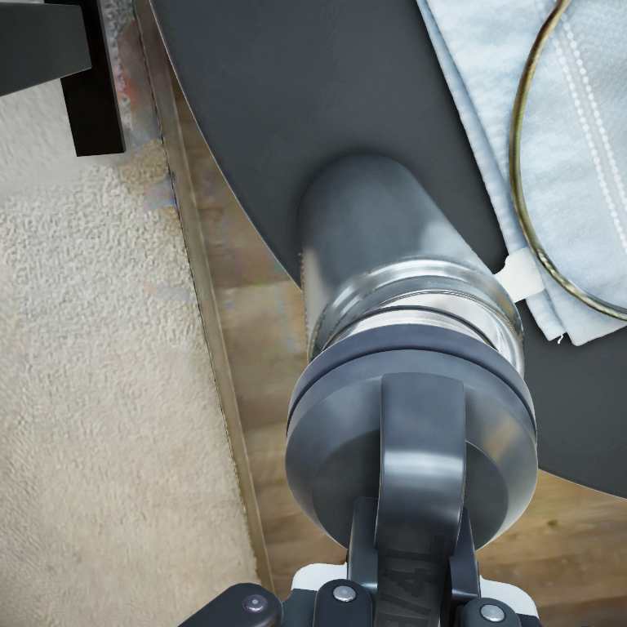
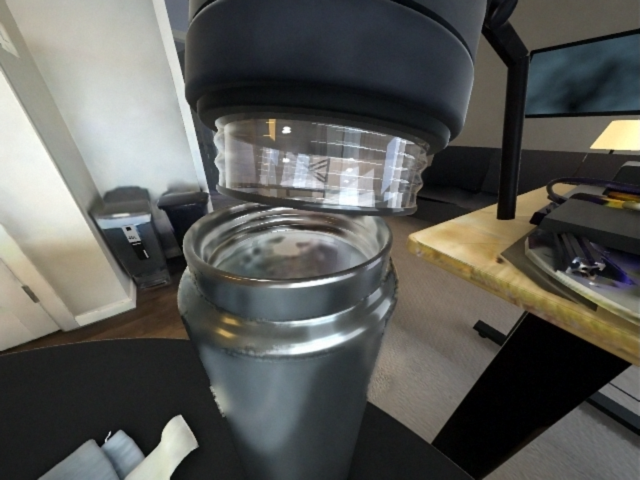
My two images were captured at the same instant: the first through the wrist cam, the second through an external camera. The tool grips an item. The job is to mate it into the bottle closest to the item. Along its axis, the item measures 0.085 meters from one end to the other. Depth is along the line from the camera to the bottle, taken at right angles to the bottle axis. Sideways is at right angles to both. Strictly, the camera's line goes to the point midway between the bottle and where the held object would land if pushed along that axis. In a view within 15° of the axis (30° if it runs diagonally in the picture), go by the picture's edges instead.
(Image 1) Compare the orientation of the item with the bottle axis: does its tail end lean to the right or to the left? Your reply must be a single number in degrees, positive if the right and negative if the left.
-12

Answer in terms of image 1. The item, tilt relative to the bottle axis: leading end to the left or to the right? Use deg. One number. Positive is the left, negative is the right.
-12

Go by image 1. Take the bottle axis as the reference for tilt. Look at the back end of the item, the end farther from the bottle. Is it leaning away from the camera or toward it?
Away

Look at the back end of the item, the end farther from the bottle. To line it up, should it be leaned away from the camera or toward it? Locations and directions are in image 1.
Toward it

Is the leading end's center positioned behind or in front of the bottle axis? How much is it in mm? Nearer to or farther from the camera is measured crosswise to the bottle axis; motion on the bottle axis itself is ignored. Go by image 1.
in front, 7 mm
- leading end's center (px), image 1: (408, 385)
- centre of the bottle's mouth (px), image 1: (425, 381)
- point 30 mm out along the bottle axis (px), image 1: (443, 426)
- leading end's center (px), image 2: (318, 198)
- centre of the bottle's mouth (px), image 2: (294, 221)
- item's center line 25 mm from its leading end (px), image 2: (326, 123)
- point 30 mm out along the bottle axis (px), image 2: (291, 134)
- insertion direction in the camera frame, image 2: [-0.03, 0.88, 0.47]
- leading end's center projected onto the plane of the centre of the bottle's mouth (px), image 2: (317, 221)
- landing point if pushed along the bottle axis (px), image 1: (404, 372)

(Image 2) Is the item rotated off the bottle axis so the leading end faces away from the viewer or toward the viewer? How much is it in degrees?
toward, 11 degrees
